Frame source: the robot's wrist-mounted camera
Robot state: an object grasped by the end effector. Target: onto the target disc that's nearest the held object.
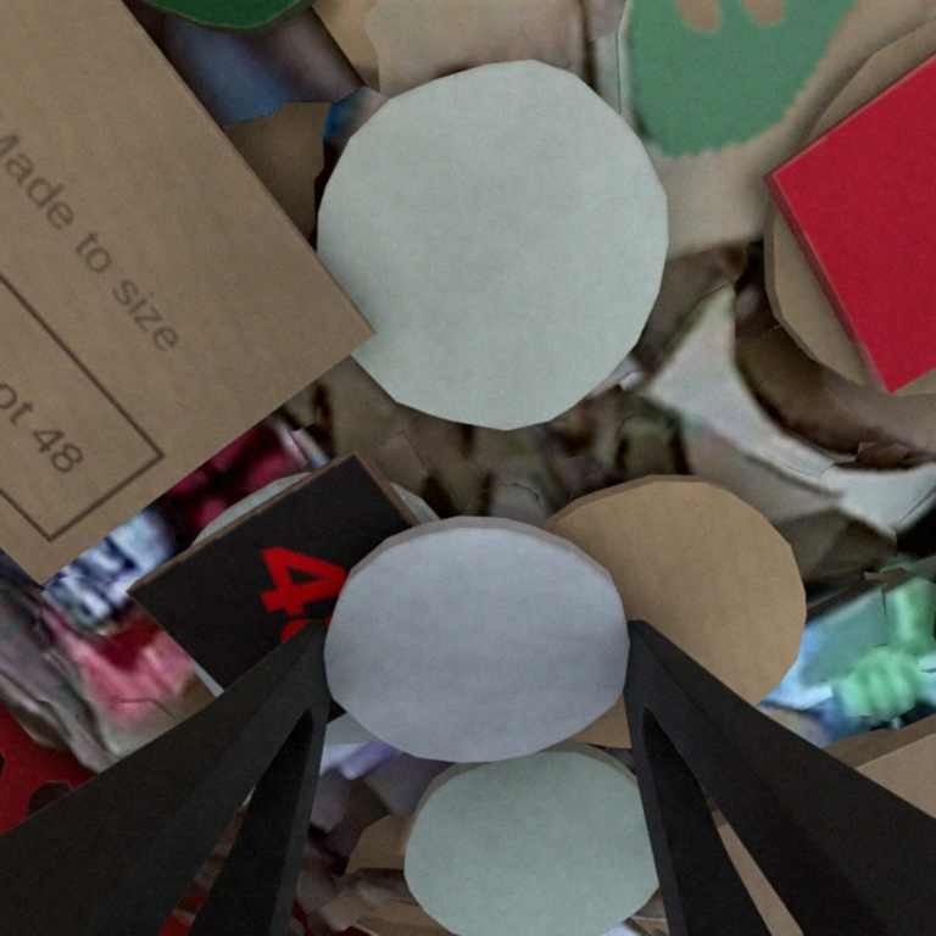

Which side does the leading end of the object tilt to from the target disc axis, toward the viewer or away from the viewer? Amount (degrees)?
Toward, 6.6 degrees
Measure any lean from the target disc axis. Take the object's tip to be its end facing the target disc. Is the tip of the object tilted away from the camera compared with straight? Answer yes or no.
no
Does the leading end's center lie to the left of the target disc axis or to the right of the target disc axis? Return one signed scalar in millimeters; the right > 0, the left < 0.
-31
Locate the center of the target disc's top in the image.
(647, 628)
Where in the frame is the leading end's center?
(477, 646)
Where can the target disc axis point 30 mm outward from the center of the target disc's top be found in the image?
(704, 749)
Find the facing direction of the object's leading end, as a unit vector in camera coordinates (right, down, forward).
[-0.02, -0.43, 0.90]
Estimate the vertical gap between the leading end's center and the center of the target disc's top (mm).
3 mm
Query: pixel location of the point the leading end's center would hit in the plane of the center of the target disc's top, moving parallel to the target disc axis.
(477, 635)
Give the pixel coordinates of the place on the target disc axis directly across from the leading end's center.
(652, 639)
